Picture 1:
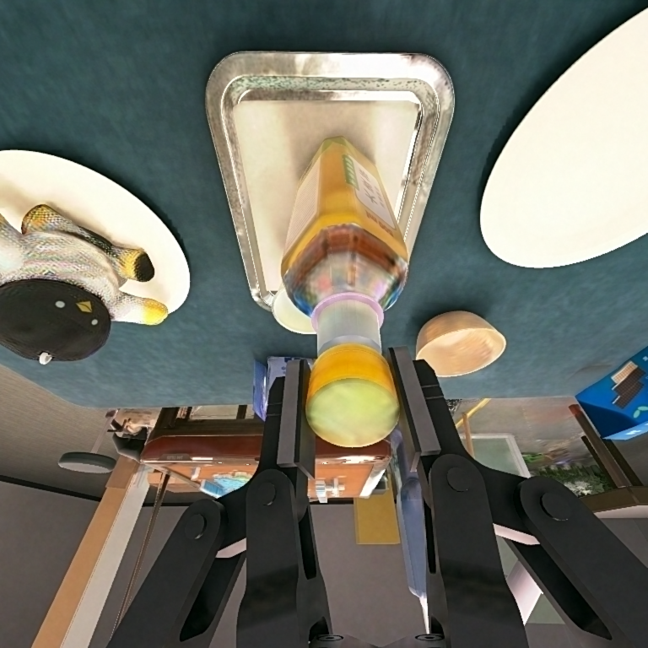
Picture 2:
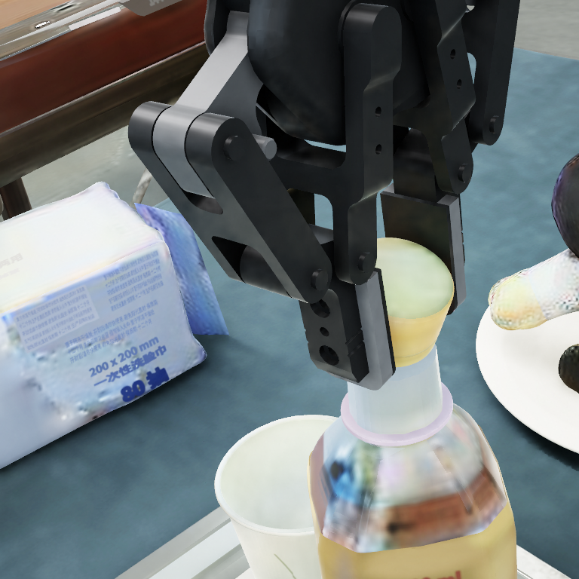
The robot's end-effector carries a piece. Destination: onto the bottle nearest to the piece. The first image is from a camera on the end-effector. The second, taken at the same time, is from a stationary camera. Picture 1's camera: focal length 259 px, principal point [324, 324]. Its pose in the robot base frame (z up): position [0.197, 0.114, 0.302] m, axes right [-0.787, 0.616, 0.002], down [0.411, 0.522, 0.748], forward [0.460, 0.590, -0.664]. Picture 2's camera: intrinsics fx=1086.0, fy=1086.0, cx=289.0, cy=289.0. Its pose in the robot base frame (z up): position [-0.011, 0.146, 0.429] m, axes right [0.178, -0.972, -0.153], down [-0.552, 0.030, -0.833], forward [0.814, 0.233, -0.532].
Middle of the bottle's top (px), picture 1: [349, 355]
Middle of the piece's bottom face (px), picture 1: [350, 377]
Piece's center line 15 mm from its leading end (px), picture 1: [352, 403]
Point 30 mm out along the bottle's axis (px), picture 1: [355, 427]
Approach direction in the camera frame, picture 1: [0.00, -0.75, 0.66]
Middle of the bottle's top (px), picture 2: [390, 353]
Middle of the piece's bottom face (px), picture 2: [382, 324]
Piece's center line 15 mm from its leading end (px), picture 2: [394, 290]
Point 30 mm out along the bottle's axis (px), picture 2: [379, 266]
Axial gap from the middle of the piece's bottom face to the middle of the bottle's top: 9 mm
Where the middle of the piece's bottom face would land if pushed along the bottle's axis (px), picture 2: [385, 350]
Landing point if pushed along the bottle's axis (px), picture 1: [348, 358]
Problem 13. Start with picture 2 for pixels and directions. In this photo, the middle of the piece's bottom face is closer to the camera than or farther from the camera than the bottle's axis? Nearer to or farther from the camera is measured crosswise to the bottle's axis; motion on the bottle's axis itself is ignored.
Farther
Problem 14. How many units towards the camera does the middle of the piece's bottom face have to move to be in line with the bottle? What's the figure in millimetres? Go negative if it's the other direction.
2
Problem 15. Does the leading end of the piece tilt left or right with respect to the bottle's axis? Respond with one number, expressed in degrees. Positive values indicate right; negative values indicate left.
-17
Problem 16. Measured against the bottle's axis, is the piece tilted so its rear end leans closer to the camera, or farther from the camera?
Closer
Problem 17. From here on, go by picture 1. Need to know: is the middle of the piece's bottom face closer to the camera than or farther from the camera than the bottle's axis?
Farther
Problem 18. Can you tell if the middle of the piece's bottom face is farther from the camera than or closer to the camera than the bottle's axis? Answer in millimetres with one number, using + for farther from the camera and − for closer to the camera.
2
